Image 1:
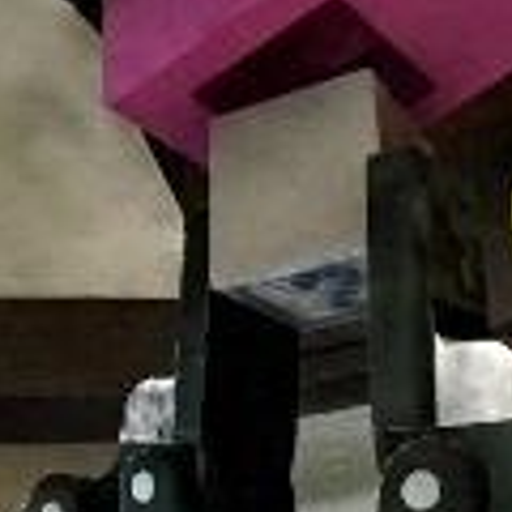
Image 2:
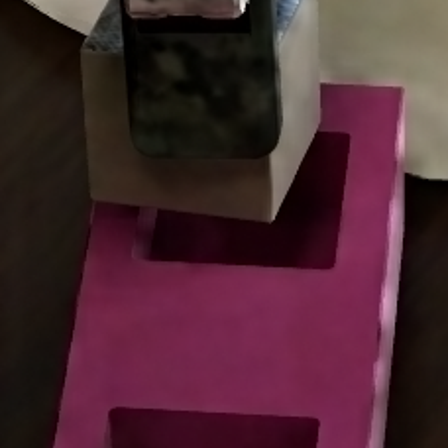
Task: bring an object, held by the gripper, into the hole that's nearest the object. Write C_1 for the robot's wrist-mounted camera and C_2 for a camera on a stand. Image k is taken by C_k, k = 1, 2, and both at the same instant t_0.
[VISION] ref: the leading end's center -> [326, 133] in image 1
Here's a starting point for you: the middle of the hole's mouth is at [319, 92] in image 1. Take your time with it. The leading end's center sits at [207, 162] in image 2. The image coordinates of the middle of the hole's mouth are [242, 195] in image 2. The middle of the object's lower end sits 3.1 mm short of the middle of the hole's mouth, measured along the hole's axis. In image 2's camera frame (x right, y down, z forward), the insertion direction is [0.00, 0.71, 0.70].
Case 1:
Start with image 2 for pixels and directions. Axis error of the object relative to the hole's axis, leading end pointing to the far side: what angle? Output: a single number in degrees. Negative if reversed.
-10

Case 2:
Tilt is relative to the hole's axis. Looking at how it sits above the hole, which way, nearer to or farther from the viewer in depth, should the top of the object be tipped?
Toward the viewer

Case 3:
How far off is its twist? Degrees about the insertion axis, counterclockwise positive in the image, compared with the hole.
-10

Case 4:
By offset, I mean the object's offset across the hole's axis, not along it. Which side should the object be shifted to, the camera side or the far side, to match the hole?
The camera side, 4.2 mm.

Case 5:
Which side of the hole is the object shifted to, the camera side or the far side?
The far side, 4.2 mm.
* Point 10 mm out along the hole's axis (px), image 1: [332, 140]
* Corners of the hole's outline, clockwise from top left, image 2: [152, 123], [350, 132], [336, 270], [131, 259]
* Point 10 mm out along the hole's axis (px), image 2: [241, 148]
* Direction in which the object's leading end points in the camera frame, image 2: [0.03, 0.82, 0.57]
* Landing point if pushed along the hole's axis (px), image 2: [208, 176]
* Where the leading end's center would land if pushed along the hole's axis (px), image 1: [322, 119]

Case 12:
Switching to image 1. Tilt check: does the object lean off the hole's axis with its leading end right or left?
Right

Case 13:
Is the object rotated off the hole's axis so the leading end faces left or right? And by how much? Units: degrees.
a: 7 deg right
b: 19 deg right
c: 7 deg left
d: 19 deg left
a
